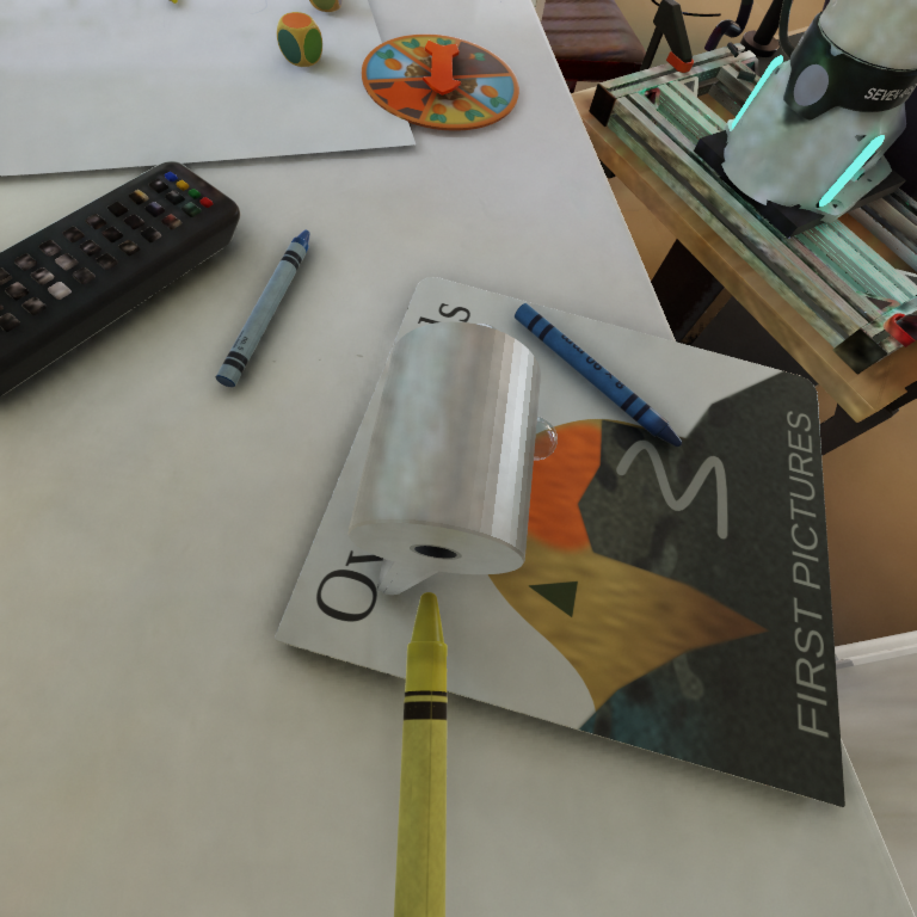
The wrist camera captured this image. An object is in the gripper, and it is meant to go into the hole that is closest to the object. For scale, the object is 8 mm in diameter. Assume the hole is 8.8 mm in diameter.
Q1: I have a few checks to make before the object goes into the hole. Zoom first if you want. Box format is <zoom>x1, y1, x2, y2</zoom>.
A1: <zoom>250, 480, 540, 770</zoom>
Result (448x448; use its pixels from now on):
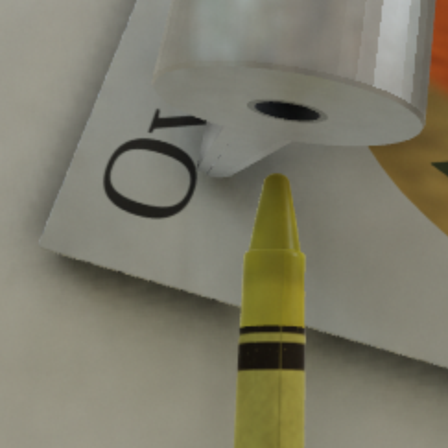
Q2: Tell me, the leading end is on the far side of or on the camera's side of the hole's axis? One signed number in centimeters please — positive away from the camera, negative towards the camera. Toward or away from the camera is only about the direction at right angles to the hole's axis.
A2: 0.43
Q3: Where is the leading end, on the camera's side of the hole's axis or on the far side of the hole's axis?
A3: Far side
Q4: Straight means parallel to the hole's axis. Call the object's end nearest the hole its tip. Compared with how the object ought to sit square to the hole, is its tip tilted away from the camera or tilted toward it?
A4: Away from the camera
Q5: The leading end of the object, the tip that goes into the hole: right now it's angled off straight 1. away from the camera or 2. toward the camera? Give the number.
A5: 1
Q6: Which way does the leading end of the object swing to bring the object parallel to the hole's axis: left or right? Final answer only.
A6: Right
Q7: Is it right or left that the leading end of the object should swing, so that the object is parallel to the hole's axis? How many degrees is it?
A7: 8 degrees right
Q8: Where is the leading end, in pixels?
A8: [276, 173]
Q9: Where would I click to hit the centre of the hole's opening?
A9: [287, 111]
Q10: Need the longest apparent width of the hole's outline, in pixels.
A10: 66
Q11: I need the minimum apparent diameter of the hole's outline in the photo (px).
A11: 16
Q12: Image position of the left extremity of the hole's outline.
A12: [254, 106]
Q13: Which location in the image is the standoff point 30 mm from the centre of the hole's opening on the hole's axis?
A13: [245, 363]
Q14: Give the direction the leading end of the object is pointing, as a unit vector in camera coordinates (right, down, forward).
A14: [0.00, -0.86, 0.51]
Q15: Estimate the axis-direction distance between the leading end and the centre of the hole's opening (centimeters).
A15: 0.75
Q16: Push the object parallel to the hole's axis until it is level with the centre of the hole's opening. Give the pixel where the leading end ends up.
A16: [285, 119]
